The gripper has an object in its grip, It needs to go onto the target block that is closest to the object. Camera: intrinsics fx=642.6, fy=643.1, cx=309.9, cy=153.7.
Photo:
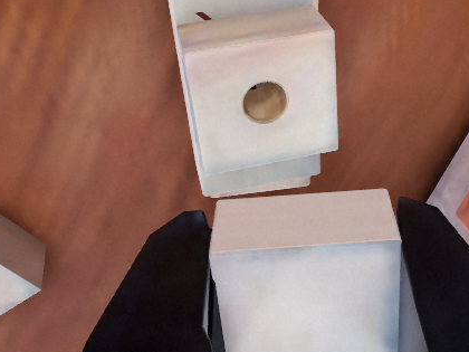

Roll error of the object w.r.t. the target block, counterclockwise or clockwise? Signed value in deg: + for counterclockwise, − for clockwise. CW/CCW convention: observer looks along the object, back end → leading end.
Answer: -0.6

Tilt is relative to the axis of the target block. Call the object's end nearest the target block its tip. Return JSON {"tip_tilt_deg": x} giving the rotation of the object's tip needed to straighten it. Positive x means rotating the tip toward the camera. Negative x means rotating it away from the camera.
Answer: {"tip_tilt_deg": 6.6}

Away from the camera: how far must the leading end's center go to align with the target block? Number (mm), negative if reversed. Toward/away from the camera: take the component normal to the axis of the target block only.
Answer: -18

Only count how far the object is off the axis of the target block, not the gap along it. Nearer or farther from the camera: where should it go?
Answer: nearer

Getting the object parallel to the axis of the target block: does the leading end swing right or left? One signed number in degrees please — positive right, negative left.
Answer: -11.4

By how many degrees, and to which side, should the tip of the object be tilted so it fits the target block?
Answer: 11.4° to the left

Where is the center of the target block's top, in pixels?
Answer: (267, 105)

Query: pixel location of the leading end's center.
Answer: (306, 257)

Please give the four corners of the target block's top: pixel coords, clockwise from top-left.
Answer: (182, 53), (335, 28), (339, 150), (204, 177)

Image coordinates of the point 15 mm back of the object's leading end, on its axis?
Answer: (310, 314)

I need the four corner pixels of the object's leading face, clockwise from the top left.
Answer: (215, 199), (387, 186), (386, 309), (234, 320)

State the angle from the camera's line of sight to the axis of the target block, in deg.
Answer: 30.1°

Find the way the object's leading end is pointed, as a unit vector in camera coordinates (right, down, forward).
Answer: [-0.05, -0.50, 0.87]

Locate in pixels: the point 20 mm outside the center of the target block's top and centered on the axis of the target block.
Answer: (291, 155)

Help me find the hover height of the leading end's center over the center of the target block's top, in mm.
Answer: 27 mm

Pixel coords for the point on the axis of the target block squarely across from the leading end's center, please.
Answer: (301, 177)

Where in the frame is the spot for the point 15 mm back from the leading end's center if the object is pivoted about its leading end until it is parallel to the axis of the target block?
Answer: (329, 314)

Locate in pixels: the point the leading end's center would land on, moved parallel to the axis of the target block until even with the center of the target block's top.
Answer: (274, 179)
